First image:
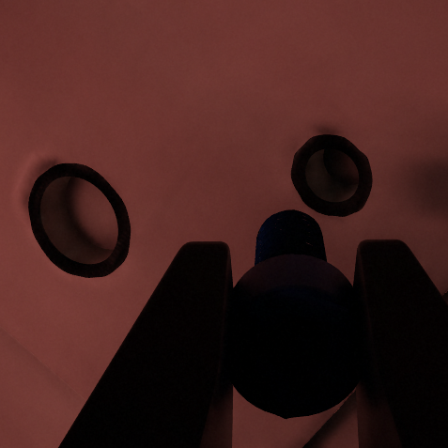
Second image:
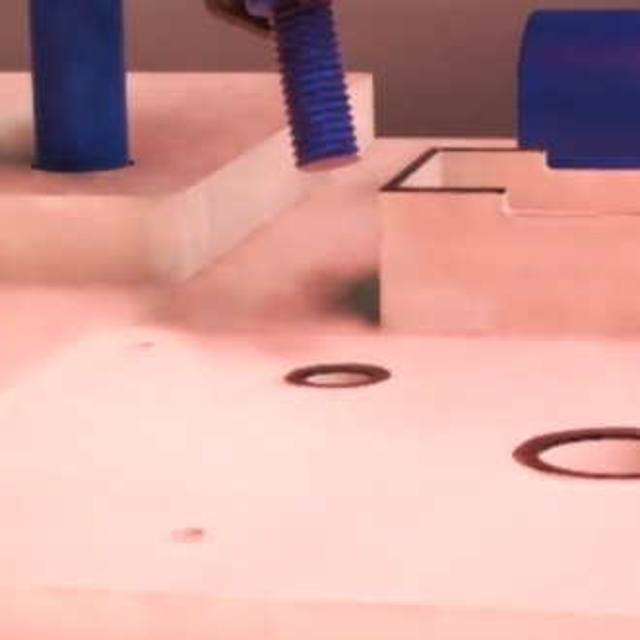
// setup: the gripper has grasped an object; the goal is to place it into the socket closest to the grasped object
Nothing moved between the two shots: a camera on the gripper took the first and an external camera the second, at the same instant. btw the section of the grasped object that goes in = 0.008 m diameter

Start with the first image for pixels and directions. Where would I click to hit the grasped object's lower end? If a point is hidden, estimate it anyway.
[289, 239]

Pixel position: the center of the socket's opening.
[331, 176]

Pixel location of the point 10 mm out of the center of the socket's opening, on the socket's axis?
[310, 196]

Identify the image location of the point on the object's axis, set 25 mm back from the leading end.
[294, 339]

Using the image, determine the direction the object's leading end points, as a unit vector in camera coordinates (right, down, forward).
[-0.01, -0.27, 0.96]

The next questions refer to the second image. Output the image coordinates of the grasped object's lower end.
[328, 164]

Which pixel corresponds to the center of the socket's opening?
[337, 375]

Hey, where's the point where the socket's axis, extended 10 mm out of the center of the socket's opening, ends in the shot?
[336, 294]

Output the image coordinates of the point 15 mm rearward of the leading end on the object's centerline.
[306, 42]

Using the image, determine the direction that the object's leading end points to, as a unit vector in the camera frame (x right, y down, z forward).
[0.17, 0.98, -0.08]

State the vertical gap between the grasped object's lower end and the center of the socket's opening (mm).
25.4 mm

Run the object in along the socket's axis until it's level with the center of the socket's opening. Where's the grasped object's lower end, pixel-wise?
[333, 371]

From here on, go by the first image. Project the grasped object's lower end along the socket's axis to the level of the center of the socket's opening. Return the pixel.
[346, 180]

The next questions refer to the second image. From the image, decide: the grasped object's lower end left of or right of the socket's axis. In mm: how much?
Left, 0.5 mm

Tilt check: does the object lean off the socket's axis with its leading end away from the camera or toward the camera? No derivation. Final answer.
Toward

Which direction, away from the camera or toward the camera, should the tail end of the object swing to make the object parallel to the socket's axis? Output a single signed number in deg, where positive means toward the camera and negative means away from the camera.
19

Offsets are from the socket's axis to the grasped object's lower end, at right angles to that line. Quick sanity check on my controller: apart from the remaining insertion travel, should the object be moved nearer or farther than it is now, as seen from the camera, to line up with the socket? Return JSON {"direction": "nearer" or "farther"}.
{"direction": "nearer"}

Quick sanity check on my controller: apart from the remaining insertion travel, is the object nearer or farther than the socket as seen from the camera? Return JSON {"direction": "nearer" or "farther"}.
{"direction": "farther"}
